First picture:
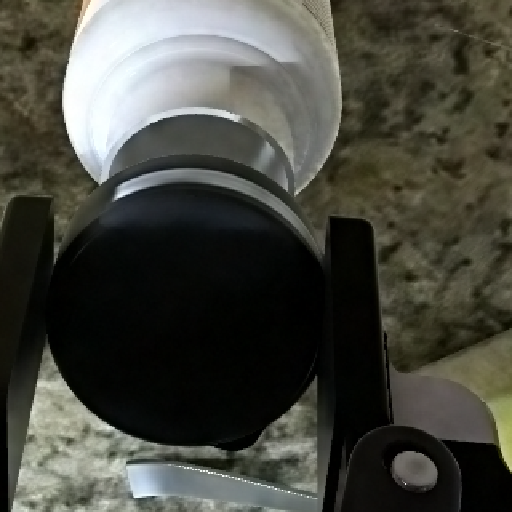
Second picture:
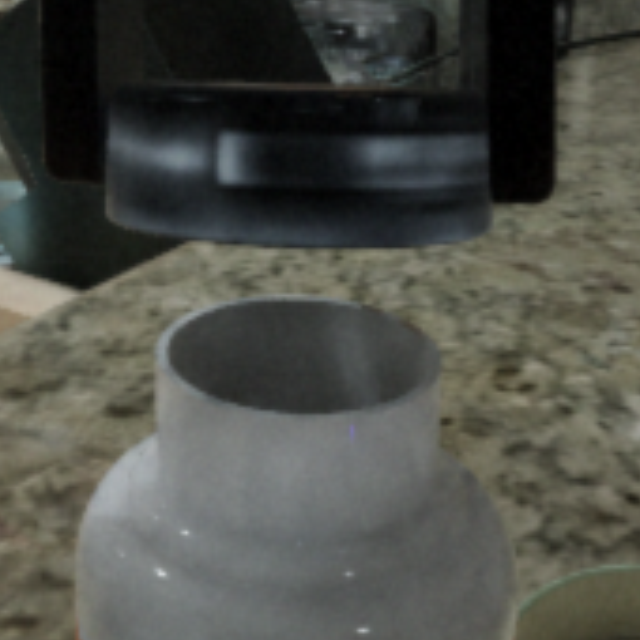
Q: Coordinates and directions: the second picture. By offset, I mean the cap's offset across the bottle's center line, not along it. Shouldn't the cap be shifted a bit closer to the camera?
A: No
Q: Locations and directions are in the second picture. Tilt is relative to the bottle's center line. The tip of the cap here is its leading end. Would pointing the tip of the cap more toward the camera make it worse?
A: Yes
